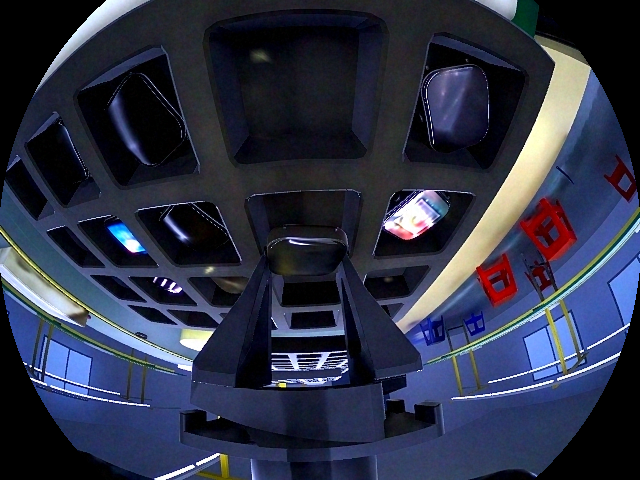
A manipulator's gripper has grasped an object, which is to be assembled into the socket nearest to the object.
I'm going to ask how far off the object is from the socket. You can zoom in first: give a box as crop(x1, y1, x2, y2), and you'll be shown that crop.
crop(190, 80, 440, 330)
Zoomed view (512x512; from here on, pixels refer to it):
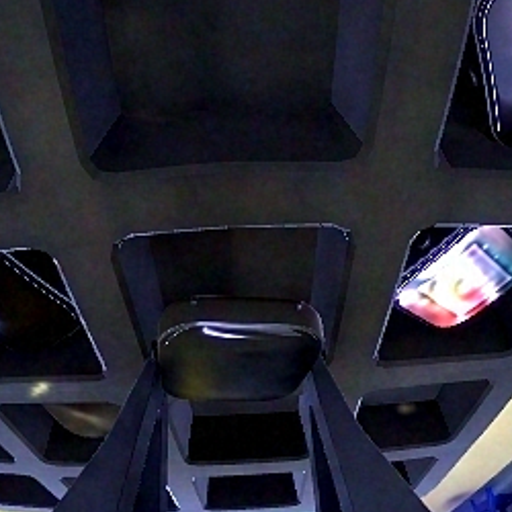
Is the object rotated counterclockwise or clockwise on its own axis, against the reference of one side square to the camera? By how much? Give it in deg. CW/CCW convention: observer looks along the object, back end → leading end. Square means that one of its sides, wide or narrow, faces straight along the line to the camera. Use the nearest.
8° clockwise
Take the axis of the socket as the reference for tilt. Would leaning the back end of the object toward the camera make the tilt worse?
No
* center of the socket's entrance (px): (236, 316)
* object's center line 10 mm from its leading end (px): (235, 367)
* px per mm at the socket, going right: 3.5
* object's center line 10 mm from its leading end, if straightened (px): (235, 364)
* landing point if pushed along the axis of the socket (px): (233, 316)
